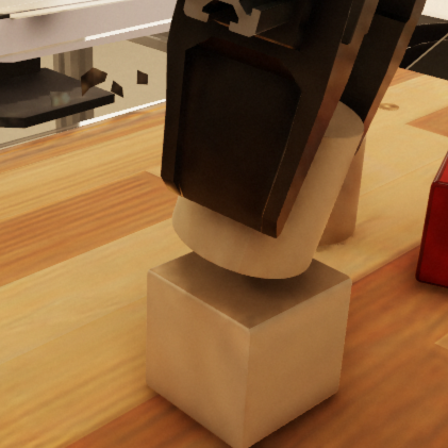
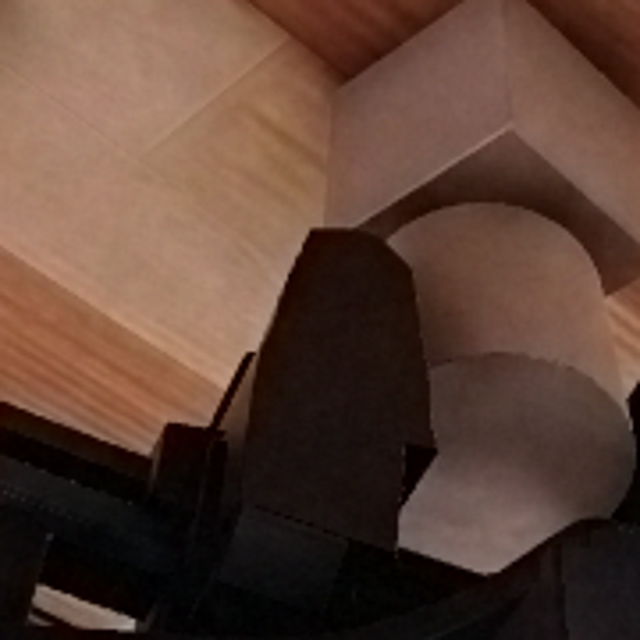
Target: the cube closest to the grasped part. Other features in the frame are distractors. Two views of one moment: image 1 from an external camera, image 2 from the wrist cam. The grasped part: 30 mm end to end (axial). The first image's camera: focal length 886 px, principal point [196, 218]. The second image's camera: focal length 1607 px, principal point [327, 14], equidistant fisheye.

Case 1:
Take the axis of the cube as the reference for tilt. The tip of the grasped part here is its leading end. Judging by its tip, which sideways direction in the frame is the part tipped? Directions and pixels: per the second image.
Left
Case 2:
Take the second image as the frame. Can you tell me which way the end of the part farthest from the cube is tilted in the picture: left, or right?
Right
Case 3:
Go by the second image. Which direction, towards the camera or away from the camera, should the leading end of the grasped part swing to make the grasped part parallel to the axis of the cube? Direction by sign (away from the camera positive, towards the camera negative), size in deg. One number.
-14.3
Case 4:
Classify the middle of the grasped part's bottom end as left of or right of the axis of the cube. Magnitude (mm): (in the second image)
Left, 2 mm
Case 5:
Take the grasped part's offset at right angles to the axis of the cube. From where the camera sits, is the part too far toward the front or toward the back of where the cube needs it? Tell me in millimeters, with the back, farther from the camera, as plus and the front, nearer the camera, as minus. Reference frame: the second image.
+2 mm
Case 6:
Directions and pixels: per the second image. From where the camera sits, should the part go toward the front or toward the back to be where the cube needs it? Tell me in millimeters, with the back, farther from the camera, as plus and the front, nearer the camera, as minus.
-2 mm
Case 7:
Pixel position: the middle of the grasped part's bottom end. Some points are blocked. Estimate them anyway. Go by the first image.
[241, 238]
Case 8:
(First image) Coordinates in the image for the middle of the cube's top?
[249, 271]
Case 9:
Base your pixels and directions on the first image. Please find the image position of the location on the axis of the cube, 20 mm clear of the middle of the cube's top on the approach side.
[255, 180]
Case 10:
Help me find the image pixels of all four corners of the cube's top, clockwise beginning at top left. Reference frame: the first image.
[144, 267], [249, 225], [355, 276], [249, 330]
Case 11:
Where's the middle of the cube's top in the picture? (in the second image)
[495, 258]
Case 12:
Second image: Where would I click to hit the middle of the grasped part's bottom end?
[478, 309]
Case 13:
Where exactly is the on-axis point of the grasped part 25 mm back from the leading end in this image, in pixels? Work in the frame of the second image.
[491, 440]
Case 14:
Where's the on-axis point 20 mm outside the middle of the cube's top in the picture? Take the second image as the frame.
[500, 387]
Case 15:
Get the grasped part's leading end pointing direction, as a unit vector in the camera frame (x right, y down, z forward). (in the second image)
[0.03, -0.39, 0.92]
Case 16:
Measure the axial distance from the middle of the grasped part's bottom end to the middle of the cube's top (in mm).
7 mm
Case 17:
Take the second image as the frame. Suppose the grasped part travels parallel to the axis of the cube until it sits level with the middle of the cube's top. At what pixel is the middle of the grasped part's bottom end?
[477, 269]
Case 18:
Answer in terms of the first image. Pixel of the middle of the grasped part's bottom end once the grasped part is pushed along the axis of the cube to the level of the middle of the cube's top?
[239, 266]
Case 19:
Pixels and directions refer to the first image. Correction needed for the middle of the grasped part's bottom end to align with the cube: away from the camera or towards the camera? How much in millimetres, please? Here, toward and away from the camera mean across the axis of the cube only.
Towards, 2 mm
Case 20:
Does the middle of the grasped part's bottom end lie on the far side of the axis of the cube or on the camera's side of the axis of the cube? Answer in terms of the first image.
Far side
